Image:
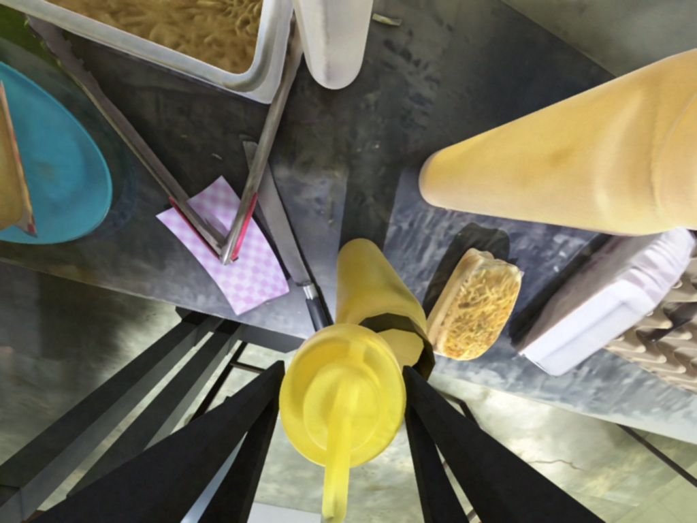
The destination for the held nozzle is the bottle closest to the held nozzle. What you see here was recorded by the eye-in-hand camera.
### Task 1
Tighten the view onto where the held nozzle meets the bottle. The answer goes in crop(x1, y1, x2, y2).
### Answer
crop(220, 153, 590, 523)
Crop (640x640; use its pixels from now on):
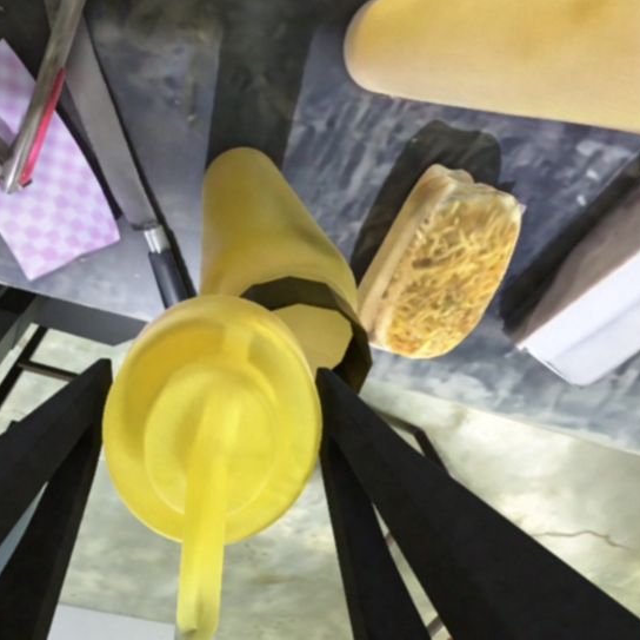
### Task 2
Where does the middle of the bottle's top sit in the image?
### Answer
(295,367)
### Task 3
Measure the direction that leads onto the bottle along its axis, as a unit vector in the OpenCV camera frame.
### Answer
[-0.04, -0.31, 0.95]
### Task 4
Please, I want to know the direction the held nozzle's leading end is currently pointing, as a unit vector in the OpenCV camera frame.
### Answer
[0.02, 0.00, 1.00]
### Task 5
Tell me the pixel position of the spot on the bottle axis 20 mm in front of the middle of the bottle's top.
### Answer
(313,425)
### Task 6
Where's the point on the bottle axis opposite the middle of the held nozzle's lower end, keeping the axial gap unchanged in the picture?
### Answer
(306,402)
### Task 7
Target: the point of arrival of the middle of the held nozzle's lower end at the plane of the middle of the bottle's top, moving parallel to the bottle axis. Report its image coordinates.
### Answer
(213,358)
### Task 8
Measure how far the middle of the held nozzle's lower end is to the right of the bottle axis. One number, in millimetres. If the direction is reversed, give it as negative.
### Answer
-25.5
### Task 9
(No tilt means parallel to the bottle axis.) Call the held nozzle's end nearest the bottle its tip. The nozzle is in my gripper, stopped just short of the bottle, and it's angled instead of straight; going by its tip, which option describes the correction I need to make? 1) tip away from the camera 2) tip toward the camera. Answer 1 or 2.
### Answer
2
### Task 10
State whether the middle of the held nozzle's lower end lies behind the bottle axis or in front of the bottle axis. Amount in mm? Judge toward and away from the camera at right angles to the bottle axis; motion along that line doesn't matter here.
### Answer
8.7 mm in front
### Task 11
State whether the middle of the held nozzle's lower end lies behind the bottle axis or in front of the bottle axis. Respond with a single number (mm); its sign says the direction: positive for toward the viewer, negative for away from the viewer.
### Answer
+8.7
